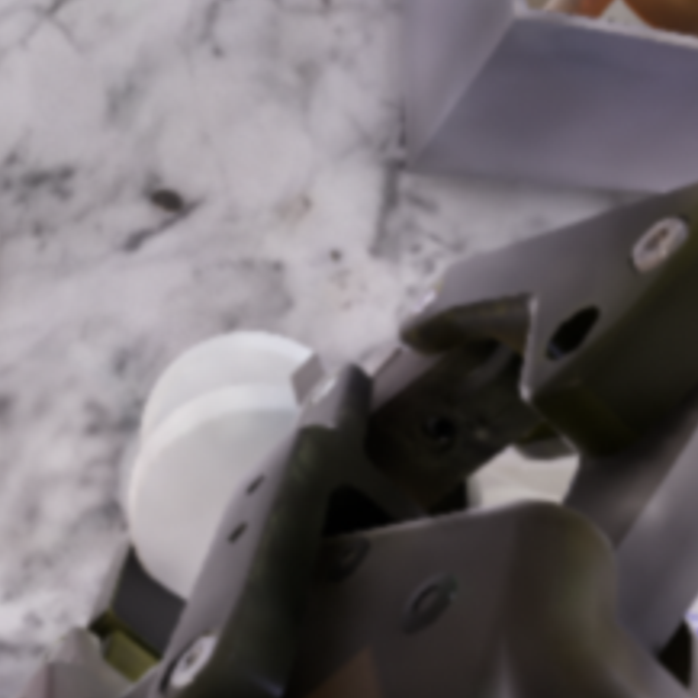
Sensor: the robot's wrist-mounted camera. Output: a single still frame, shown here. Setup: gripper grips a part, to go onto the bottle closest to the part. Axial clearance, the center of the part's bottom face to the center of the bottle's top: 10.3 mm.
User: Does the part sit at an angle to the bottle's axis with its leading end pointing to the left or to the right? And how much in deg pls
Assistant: Can't tell exactly from this view: probably between 46° left and 24° right. I'd look again from closer, or from another side.
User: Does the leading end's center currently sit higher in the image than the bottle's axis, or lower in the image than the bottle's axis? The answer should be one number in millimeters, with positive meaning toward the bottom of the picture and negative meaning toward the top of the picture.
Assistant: 8.7
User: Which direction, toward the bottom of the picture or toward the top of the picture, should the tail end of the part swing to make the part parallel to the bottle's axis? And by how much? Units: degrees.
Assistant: Can't tell exactly from this view: probably between 34° up and 36° down. A closer look or another angle would help.
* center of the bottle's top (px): (251, 446)
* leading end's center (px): (251, 494)
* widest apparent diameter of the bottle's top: 198 px
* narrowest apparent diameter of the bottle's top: 192 px
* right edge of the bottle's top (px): (350, 446)
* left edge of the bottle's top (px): (151, 445)
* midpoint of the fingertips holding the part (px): (250, 484)
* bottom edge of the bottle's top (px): (251, 544)
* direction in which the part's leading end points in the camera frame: [-0.19, -0.24, 0.95]
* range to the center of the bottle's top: 17.0 cm
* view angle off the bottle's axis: 3°
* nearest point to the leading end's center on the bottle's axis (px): (251, 449)
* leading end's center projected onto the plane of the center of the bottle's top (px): (250, 489)
